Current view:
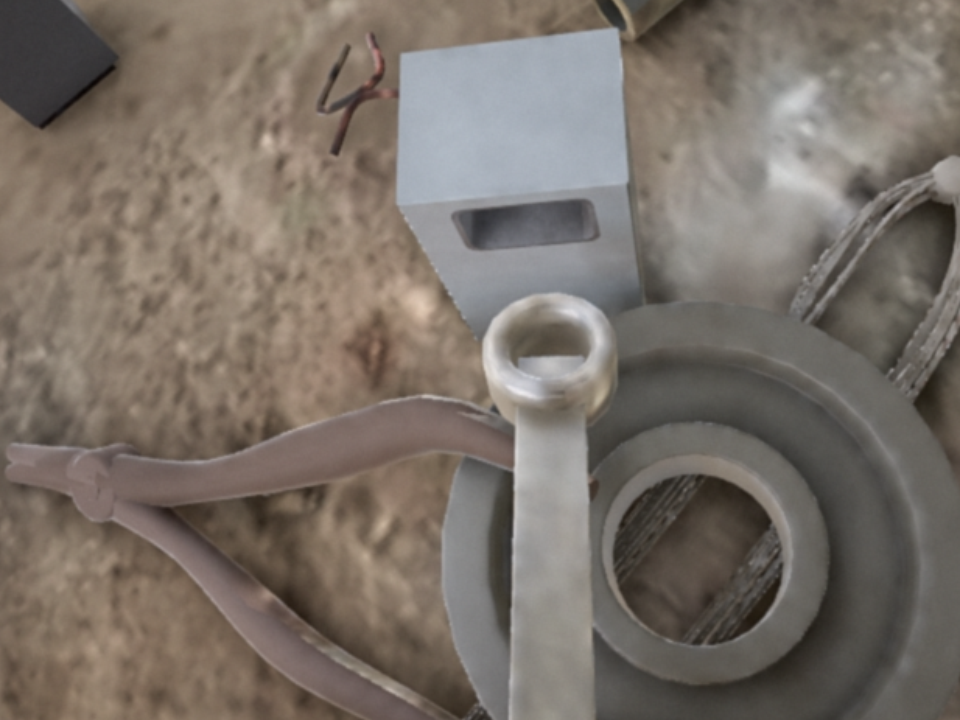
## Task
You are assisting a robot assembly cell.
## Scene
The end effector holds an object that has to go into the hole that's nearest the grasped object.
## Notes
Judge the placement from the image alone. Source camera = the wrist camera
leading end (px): (549, 312)
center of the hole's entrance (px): (527, 226)
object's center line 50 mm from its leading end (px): (555, 518)
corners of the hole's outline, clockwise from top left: (455, 212), (586, 199), (594, 239), (473, 249)
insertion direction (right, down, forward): [-0.02, -0.93, 0.38]
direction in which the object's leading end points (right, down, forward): [0.00, -0.78, 0.63]
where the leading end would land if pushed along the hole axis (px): (546, 214)

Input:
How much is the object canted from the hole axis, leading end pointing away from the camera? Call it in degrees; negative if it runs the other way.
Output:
17

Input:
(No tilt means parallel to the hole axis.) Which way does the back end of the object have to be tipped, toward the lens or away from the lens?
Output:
Away from the lens

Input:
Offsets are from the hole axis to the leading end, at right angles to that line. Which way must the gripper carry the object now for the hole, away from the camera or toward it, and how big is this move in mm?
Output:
Away from the camera, 5.9 mm.

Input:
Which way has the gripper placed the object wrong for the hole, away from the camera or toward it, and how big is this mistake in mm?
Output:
Toward the camera, 5.9 mm.

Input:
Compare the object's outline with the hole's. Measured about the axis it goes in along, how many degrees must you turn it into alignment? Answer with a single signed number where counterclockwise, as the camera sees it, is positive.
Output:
+5 degrees

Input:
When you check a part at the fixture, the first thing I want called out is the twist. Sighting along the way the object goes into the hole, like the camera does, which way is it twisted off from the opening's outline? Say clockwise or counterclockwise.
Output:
clockwise
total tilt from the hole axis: 17°
